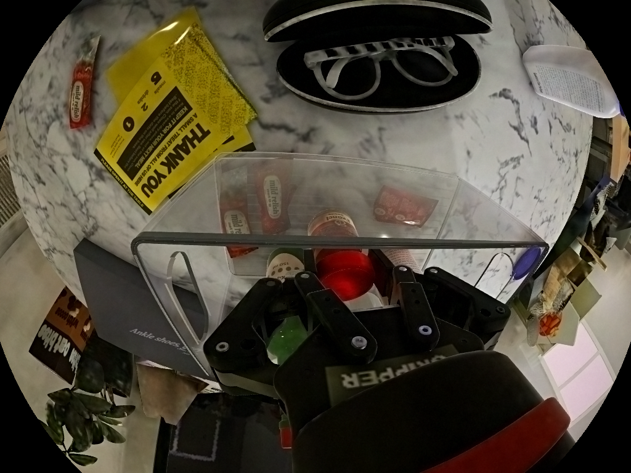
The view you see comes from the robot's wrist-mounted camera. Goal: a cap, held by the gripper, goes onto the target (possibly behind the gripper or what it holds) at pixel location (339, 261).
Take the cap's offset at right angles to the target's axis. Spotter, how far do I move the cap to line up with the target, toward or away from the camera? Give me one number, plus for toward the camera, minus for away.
-8 mm
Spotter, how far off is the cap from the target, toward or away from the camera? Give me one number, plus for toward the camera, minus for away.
+8 mm
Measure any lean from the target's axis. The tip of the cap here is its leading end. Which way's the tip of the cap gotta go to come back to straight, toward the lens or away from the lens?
Away
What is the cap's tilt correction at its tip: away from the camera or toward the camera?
The tip needs 7° away from the camera.
